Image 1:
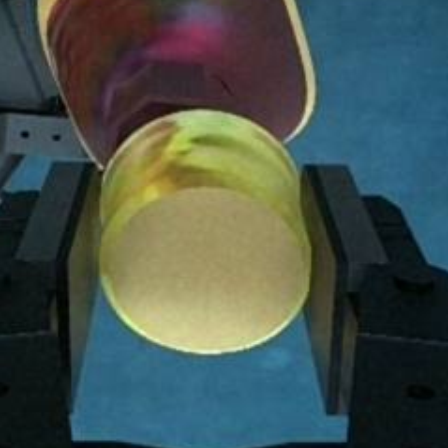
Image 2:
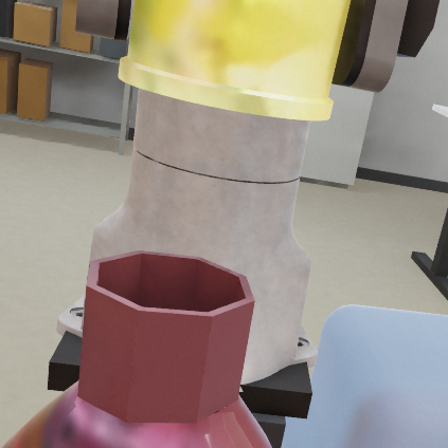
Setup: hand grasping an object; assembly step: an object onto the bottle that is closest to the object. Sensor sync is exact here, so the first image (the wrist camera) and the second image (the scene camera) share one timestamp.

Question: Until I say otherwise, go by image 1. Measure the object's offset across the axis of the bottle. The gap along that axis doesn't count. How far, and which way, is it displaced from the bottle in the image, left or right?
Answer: 5.8 mm right

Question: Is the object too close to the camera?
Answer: Yes.

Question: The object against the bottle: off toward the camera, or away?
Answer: toward the camera
